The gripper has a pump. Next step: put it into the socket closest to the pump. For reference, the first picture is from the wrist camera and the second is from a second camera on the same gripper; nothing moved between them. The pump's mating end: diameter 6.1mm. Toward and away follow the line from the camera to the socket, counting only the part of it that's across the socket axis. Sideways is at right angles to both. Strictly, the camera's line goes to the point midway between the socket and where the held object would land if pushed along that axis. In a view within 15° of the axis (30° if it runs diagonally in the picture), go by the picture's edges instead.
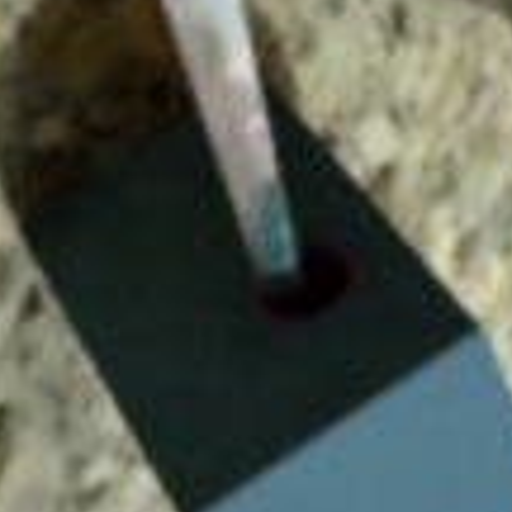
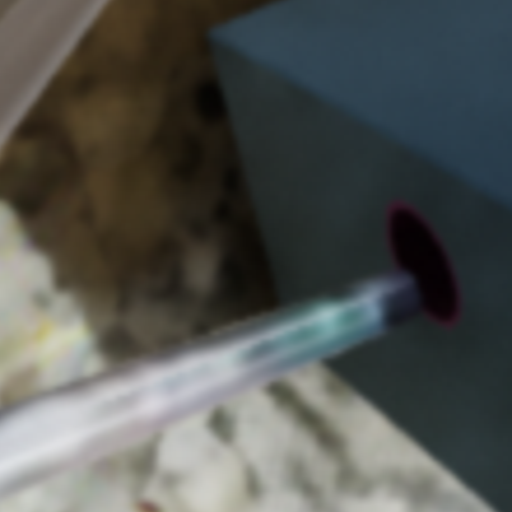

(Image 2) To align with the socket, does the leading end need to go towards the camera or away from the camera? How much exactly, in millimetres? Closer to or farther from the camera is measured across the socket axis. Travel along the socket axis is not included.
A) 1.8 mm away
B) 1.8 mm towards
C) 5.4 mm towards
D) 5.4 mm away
B

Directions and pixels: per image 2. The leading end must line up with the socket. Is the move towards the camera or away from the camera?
towards

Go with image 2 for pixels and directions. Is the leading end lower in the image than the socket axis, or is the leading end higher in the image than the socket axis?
lower

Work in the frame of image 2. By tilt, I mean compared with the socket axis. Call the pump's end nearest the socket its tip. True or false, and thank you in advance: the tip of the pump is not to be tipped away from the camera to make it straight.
True

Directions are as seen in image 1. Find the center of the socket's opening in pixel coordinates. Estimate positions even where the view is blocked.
(305, 282)

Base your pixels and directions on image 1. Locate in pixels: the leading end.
(282, 286)

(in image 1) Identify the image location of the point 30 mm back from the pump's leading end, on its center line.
(225, 97)

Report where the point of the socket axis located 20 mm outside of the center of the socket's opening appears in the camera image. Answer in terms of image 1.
(239, 165)

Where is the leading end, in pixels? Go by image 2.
(415, 289)

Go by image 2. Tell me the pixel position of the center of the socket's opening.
(422, 264)

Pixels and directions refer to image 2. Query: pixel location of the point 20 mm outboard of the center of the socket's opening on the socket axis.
(220, 361)

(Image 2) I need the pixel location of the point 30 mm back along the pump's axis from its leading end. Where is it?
(114, 409)

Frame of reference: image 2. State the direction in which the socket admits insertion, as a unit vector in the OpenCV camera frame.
[0.89, -0.42, 0.16]

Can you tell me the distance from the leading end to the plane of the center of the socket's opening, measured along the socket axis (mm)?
0.9 mm

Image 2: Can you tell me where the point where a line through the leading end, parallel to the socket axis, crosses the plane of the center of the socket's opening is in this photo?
(423, 285)

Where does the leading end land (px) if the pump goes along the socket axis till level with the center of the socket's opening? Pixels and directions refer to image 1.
(285, 290)

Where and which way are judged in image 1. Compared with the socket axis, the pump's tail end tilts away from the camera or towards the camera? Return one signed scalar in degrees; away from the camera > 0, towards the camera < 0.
-5

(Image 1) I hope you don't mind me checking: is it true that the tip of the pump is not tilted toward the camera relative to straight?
Yes
